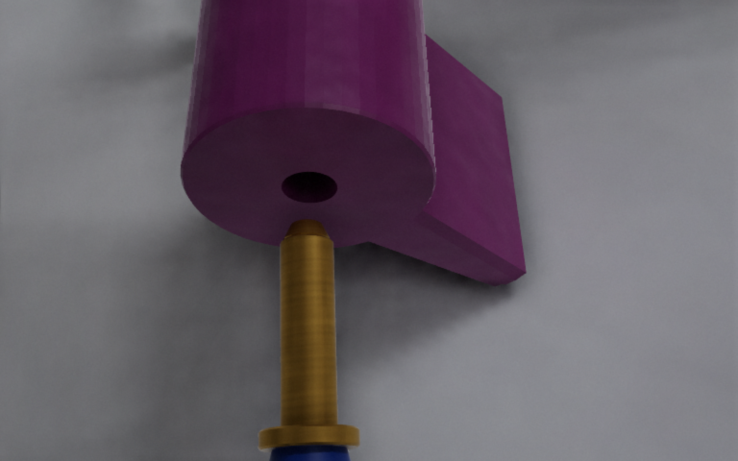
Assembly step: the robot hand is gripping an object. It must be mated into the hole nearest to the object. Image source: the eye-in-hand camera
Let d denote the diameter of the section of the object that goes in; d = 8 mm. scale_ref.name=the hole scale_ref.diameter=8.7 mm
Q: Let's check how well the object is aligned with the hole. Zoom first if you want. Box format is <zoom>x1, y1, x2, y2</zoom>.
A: <zoom>110, 100, 440, 430</zoom>
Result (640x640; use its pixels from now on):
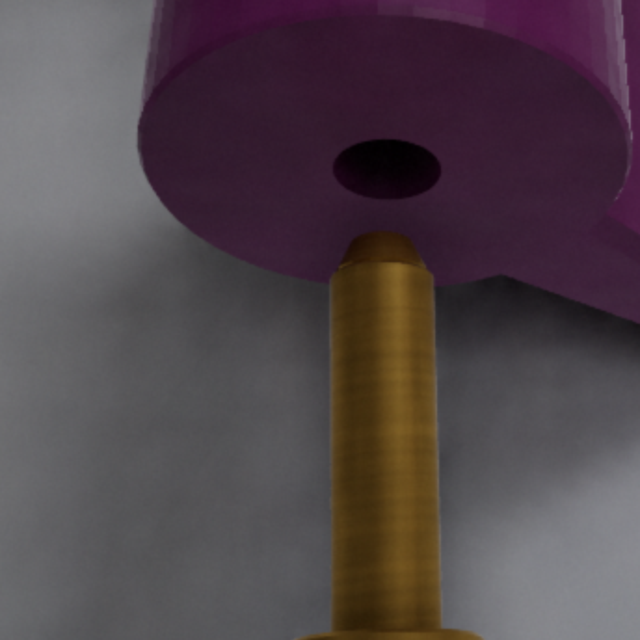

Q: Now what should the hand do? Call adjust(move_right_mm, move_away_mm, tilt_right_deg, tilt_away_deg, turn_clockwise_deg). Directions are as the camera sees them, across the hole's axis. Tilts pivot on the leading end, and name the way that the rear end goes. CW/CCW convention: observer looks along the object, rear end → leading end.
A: adjust(0.3, -0.2, -2, -11, 0)

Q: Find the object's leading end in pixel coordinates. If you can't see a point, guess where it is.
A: (381, 239)

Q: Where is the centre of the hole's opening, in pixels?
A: (387, 170)

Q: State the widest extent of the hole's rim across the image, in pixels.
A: 108 px

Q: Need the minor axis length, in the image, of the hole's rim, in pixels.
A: 60 px

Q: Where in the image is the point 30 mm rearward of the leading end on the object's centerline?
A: (386, 633)

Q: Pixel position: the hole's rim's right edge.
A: (441, 171)

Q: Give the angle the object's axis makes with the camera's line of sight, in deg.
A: 69.5°

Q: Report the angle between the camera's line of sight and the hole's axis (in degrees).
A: 56.1°

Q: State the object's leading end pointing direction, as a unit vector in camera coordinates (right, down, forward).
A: [-0.04, -0.94, 0.34]

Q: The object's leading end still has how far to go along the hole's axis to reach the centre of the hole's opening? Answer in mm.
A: 6.4 mm

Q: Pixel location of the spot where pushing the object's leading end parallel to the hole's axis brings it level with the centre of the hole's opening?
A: (383, 171)

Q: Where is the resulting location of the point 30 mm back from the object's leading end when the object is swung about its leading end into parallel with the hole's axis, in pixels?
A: (373, 616)
